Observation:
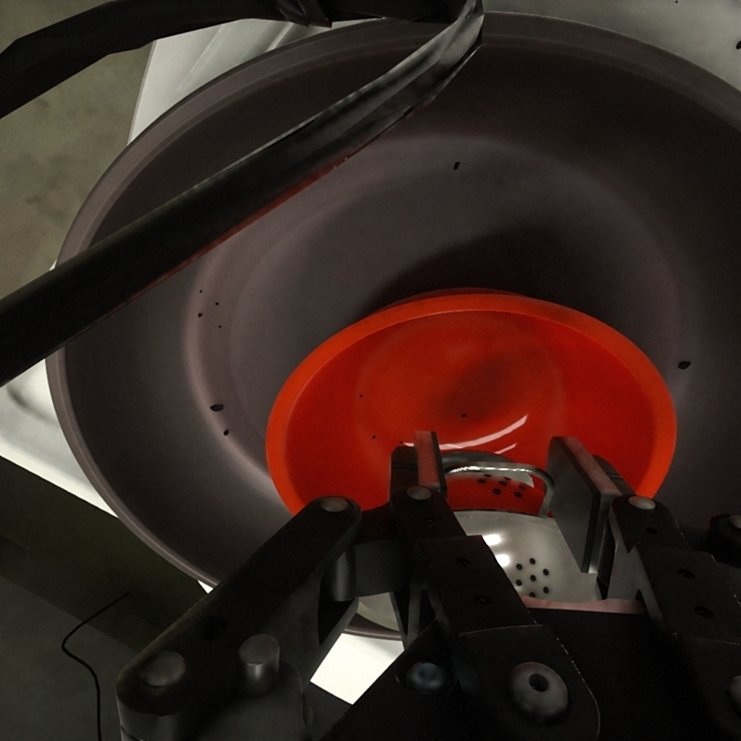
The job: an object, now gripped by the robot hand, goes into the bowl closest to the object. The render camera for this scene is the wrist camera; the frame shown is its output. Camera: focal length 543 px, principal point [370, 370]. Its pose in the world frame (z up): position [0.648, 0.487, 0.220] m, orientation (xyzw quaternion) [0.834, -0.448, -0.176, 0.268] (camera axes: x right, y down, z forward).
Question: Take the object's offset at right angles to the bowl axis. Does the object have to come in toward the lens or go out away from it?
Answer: in
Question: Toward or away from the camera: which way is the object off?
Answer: Away from the camera
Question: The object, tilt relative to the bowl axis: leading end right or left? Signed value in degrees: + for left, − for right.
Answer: -1
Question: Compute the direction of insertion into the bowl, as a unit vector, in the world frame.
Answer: [0.00, 0.00, -1.00]
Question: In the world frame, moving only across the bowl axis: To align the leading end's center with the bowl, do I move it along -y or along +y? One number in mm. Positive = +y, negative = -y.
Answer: 6
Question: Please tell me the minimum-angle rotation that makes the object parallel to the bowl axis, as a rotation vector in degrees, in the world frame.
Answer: [-3, 5, 0]
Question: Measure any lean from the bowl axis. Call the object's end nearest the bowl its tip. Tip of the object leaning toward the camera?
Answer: Yes
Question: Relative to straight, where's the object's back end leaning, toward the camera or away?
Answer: It's leaning away from the camera.
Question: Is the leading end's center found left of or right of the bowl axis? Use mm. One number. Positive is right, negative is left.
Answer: -1
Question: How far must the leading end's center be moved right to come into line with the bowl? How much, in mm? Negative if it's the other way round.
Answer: 1
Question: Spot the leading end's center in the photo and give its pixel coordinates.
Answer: [463, 492]
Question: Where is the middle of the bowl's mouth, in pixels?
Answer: [463, 469]
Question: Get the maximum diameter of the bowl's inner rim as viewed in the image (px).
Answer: 388 px
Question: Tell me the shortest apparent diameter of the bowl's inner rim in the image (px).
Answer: 267 px
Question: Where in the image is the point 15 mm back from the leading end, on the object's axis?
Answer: [465, 524]
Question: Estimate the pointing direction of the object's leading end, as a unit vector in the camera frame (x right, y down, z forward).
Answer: [0.05, -0.69, 0.72]
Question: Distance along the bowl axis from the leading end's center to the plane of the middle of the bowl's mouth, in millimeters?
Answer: 3 mm
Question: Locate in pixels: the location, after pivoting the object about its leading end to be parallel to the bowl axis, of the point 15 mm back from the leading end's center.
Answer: [466, 522]
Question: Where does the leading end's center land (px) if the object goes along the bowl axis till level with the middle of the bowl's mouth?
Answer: [462, 485]
